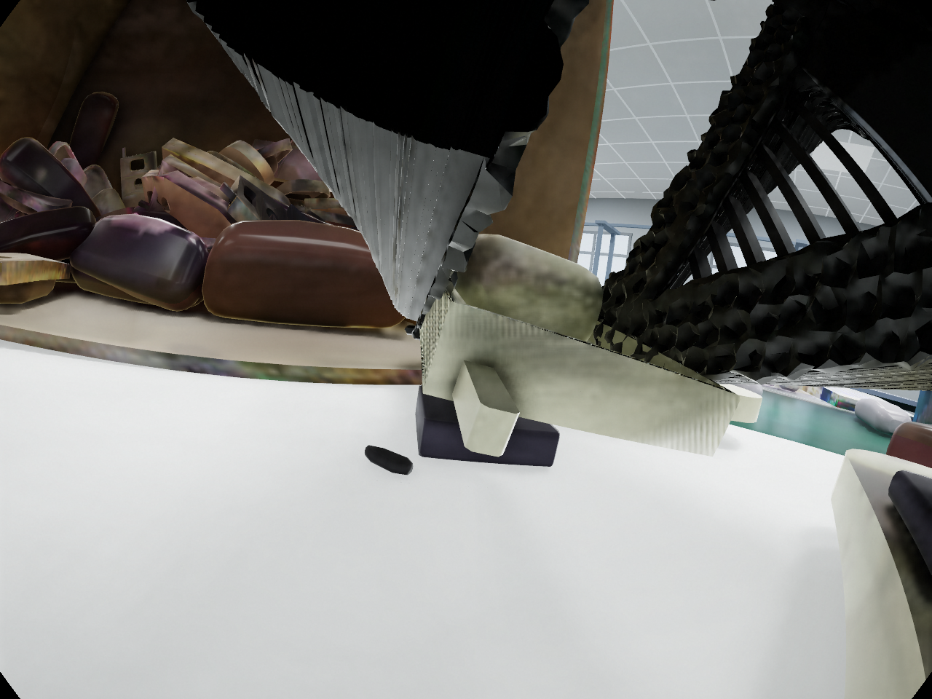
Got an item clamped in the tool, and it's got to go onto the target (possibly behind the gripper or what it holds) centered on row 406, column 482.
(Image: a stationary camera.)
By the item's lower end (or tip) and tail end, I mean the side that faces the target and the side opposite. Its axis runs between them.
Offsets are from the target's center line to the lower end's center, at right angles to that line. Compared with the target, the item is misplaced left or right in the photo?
Right
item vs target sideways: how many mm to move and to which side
0.7 mm, left
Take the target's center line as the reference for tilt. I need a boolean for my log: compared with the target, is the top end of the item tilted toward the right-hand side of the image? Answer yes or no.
yes
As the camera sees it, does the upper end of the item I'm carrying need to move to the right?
No
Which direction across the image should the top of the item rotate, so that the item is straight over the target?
Left
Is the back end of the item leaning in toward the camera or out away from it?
toward
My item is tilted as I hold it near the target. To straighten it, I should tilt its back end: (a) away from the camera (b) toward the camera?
a
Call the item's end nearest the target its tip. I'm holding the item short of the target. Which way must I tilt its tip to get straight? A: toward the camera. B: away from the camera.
A
